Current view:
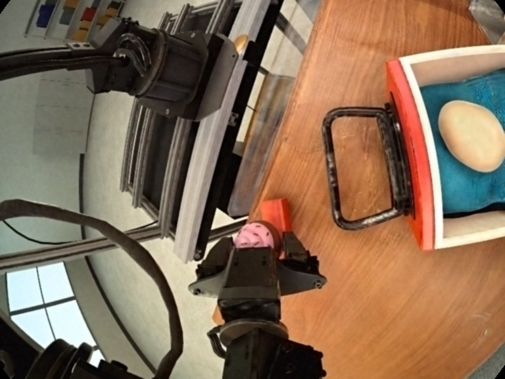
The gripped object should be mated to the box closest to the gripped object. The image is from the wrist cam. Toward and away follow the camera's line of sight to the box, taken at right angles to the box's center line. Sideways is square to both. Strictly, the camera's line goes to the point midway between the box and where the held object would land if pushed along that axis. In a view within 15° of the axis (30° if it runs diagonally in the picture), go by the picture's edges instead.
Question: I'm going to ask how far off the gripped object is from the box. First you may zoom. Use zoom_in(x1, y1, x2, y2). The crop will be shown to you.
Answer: zoom_in(210, 150, 380, 320)
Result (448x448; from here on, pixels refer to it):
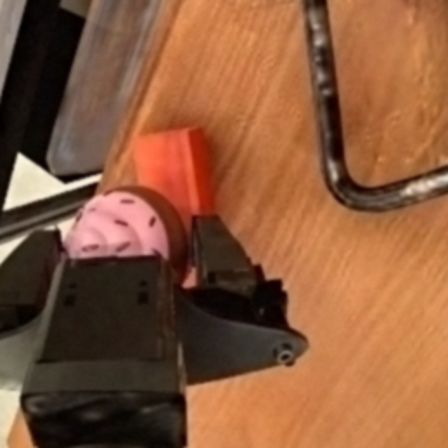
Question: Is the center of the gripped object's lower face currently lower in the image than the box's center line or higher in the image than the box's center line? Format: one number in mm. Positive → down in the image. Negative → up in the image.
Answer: 2
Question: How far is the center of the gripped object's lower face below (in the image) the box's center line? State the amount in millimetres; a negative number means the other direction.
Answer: 2
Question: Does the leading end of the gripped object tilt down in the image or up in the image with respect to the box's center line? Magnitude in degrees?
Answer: 20° down
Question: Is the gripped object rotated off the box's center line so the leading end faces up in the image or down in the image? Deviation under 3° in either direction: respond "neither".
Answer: Down
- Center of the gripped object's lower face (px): (164, 255)
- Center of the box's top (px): (175, 242)
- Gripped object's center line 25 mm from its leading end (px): (126, 251)
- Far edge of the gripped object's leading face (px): (135, 271)
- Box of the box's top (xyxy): [129, 129, 219, 343]
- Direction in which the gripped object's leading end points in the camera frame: [0.63, 0.28, 0.73]
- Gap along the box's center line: 11 mm
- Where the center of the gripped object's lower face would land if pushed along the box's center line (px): (176, 248)
